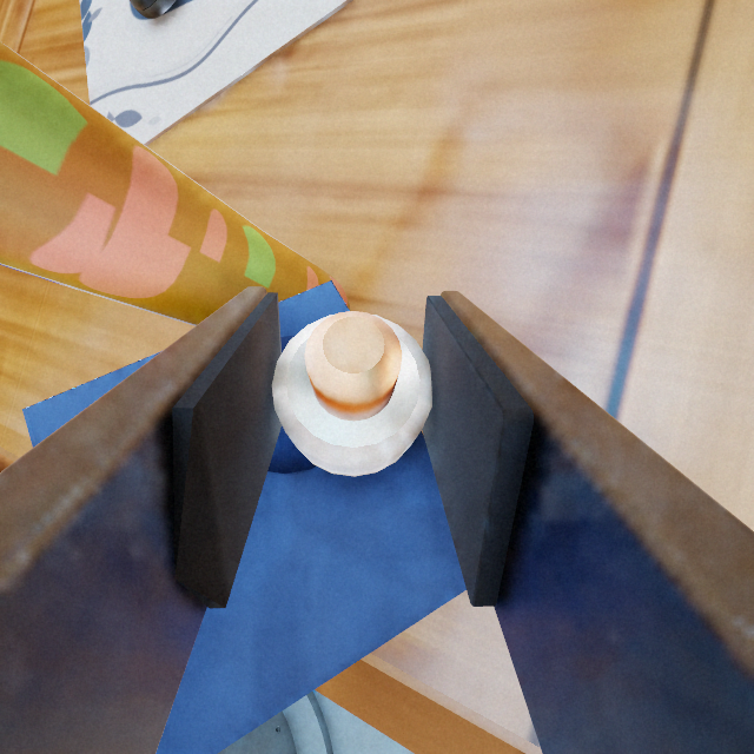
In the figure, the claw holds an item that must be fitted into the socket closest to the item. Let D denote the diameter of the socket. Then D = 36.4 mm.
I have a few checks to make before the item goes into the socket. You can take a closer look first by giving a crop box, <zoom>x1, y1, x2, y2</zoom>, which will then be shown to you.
<zoom>140, 130, 580, 570</zoom>
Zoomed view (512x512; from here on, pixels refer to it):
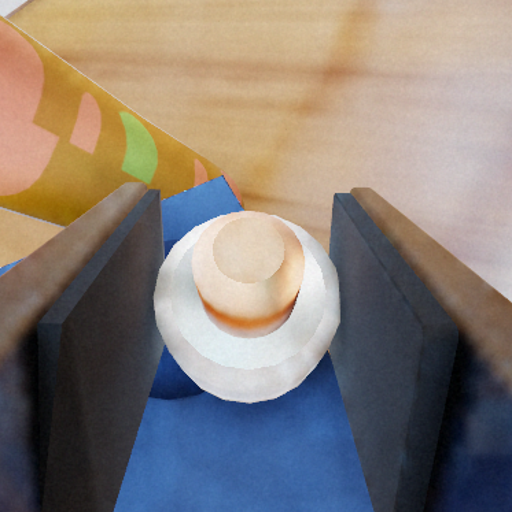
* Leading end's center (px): [248, 322]
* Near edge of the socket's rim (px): [187, 398]
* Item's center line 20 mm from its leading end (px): [248, 290]
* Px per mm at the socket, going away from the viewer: 4.3
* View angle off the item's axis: 15°
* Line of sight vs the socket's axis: 20°
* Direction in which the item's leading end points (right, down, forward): [-0.05, 0.33, 0.94]
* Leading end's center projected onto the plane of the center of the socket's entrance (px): [248, 337]
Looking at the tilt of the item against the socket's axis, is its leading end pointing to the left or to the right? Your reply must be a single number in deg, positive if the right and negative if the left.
+1
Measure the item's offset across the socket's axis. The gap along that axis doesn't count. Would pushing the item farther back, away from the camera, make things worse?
No
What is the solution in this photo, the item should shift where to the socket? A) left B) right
A
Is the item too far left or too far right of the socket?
right
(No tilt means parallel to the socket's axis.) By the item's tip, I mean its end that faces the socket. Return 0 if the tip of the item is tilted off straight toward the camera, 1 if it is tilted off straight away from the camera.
1
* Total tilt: 3°
